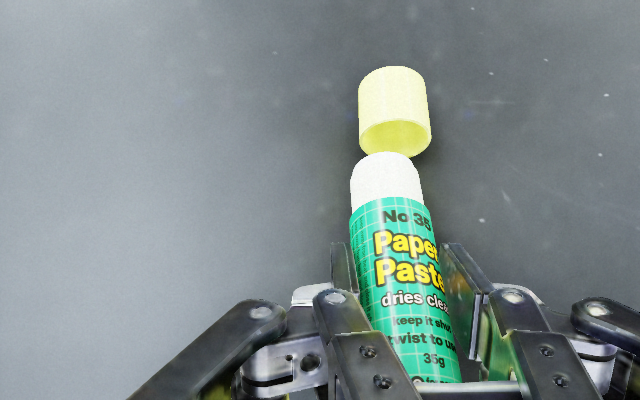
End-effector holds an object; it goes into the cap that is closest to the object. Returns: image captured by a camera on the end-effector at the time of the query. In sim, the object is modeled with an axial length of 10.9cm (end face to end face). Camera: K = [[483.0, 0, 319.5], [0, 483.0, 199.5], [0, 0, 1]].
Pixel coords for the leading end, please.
(383, 172)
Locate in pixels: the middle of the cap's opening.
(394, 140)
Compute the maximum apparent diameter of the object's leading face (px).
62
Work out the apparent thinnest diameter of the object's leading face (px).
41
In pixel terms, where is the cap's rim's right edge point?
(428, 138)
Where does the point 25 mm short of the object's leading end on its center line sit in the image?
(389, 222)
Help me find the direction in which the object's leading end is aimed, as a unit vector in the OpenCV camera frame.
[-0.01, -0.78, 0.62]
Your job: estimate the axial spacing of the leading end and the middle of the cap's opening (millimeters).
18
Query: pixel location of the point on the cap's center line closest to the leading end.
(397, 177)
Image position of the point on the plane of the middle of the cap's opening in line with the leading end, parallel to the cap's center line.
(381, 135)
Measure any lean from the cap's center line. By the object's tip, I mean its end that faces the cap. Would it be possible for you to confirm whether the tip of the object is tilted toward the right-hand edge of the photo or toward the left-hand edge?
It is tilted toward the left-hand edge.
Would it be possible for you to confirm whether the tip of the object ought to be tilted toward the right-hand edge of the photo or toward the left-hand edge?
It ought to be tilted toward the right-hand edge.
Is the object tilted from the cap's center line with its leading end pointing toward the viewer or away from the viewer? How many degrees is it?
9.1° away
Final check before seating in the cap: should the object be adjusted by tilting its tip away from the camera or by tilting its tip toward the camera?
It should be adjusted by tilting its tip 9.1° toward the camera.
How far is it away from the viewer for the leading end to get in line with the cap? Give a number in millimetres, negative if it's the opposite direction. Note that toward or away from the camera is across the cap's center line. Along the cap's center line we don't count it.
4
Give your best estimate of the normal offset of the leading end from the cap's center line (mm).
7
